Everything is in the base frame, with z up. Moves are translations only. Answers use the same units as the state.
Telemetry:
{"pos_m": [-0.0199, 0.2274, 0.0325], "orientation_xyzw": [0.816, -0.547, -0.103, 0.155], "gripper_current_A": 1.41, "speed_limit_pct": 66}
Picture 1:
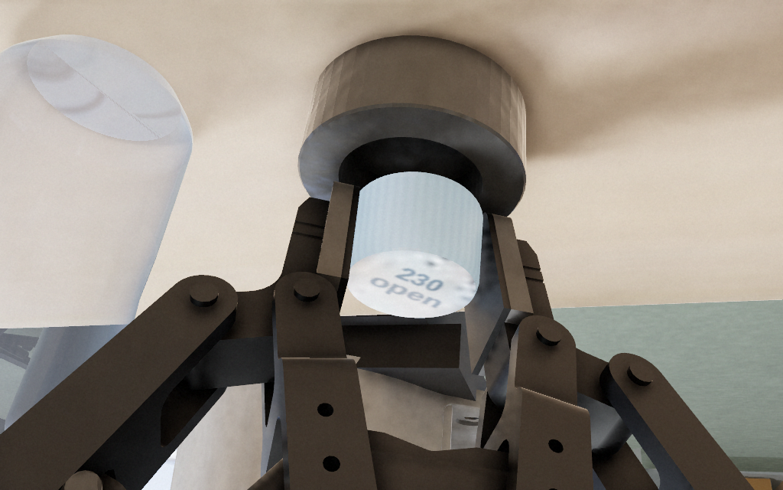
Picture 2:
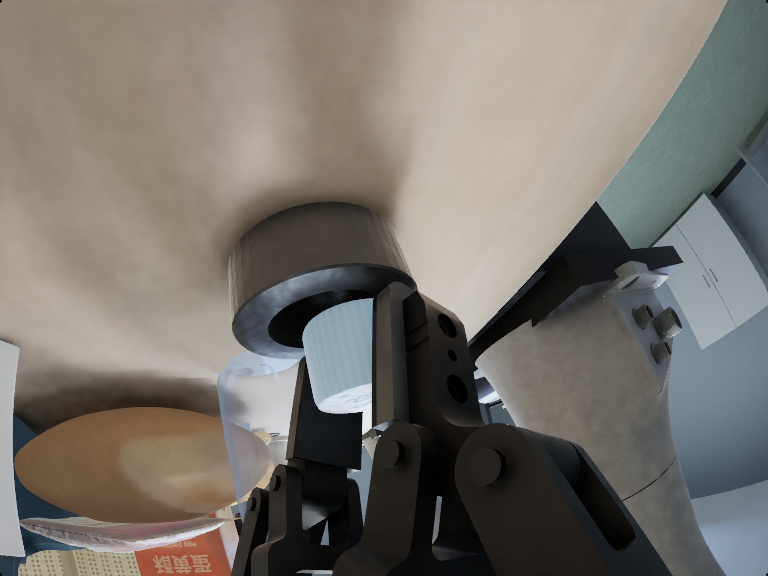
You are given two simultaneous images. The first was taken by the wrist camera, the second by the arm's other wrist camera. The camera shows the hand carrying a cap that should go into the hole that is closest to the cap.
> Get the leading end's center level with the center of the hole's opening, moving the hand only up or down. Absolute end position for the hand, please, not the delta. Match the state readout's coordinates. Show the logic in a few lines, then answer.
Now at [-0.0199, 0.2274, 0.0325]
Move by [0.0000, 0.0000, -0.0030]
x: -0.0199 + 0.0000 = -0.0199
y: 0.2274 + 0.0000 = 0.2274
z: 0.0325 - 0.0030 = 0.0295
Answer: [-0.0199, 0.2274, 0.0295]
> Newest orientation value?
[0.816, -0.547, -0.103, 0.155]
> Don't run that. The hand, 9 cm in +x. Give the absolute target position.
[0.0701, 0.2274, 0.0325]
